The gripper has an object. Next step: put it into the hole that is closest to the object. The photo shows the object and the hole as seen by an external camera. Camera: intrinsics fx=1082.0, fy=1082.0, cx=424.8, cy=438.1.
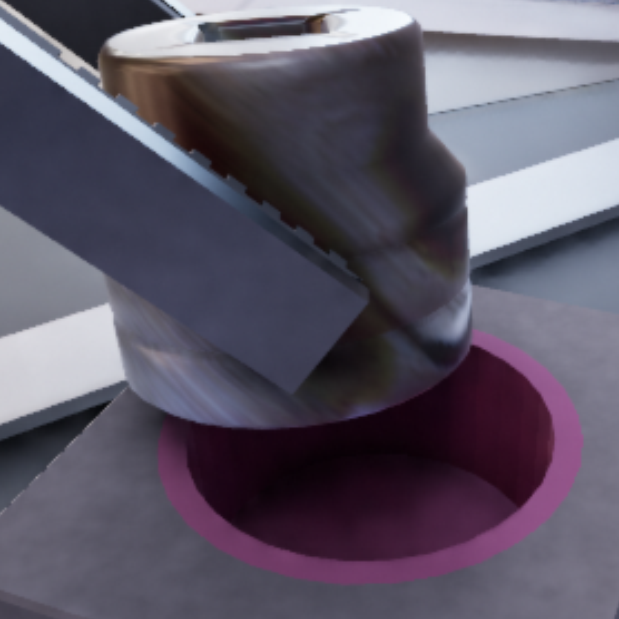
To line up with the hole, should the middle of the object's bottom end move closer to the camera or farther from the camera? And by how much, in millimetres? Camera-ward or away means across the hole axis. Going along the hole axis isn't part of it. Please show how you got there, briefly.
Bottom at [301, 349], hole at [371, 429]
Gap along the axis ≈ 5.5 mm
Pushed straight in, it lands at [304, 385]
Its miss has a component of 48.0 px farther from the camera
Scale that way ≈ 4.9 px/mm
Offset = 48.0 / 4.9 = 9.8 mm
Answer: closer, 9.8 mm
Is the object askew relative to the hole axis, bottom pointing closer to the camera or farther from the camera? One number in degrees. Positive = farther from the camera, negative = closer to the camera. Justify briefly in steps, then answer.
If it were straight, the object would be seen about 55° from end-on
It's seen about 66° from end-on
Its top leans 66 - 55 = 11° farther from the camera, so its bottom points closer to the camera
Answer: -11
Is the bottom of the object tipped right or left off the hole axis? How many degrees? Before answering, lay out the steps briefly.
Bottom at [301, 349]
30 mm back along its center line: [270, 104]
If it were straight, that would be at [280, 119]
The difference has a component of 10.4 px left
At about 9.22 px/mm, that's 10.4 / 9.22 = 1.1 mm
Its top leans asin(1.1 / 30) = 2° that way, so its bottom points right
Answer: right, 2°
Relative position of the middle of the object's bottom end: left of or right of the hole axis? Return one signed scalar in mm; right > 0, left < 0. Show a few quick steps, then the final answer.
Bottom at [301, 349], hole at [371, 429]
Gap along the axis ≈ 5.5 mm
Pushed straight in, it lands at [304, 385]
Its miss has a component of 63.5 px left
Scale that way ≈ 8.04 px/mm
Offset = 63.5 / 8.04 = 7.9 mm
Answer: -7.9
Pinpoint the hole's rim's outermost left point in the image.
[185, 441]
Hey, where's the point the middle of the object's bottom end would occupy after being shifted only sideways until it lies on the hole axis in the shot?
[369, 393]
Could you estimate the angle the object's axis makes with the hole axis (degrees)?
11°
